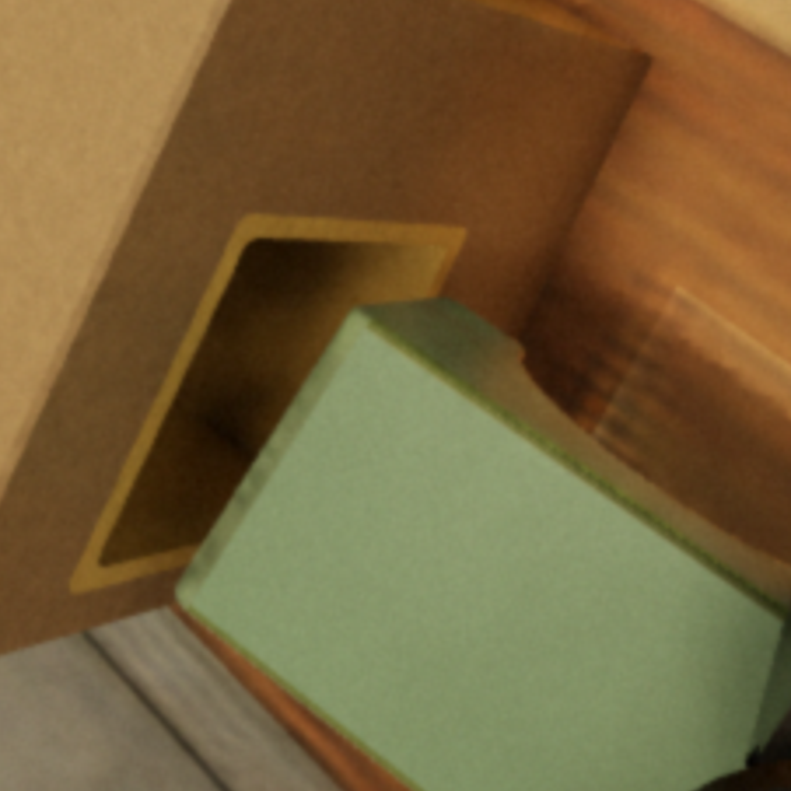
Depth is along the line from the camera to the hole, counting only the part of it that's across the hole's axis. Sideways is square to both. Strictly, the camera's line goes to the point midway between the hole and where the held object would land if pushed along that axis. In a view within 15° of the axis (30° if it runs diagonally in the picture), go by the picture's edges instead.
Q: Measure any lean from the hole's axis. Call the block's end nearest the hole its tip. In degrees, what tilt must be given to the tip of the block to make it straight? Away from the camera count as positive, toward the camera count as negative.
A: +14°

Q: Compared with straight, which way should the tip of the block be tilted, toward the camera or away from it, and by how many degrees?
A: Away from the camera, 14°

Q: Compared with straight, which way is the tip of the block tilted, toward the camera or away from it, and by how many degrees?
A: Toward the camera, 14°

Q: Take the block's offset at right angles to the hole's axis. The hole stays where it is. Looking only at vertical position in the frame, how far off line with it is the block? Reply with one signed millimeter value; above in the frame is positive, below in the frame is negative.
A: -0.9 mm
